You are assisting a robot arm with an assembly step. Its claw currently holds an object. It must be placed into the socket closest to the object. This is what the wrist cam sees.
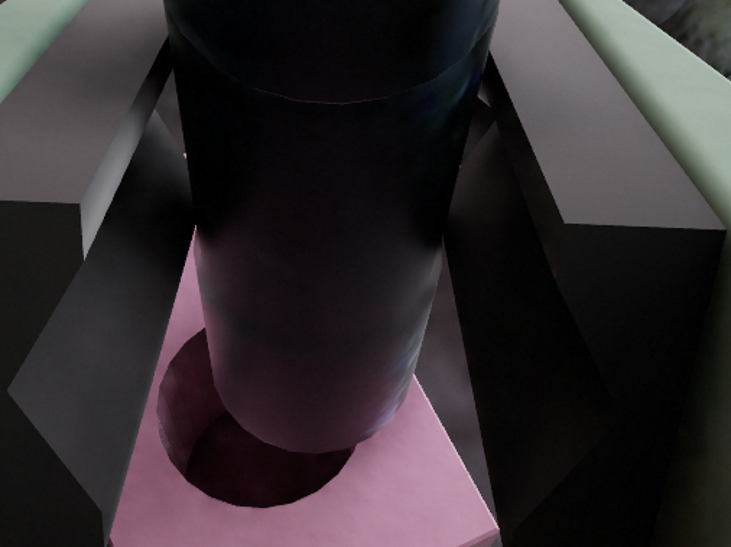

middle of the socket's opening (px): (260, 406)
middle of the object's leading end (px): (312, 362)
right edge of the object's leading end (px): (412, 356)
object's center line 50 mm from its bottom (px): (325, 101)
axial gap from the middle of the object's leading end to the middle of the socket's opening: 2.7 mm
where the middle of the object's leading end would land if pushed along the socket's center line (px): (312, 370)
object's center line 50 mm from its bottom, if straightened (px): (310, 121)
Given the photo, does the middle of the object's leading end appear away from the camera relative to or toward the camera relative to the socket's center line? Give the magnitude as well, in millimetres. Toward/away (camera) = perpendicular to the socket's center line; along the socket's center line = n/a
away, 4.0 mm
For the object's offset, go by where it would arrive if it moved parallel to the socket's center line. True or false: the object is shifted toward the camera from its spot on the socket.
False
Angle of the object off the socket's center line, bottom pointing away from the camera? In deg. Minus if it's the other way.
-2
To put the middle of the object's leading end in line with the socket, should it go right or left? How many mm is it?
left, 6.5 mm
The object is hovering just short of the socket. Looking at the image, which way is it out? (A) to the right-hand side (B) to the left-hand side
A
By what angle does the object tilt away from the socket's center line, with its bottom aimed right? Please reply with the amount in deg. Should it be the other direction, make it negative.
-1
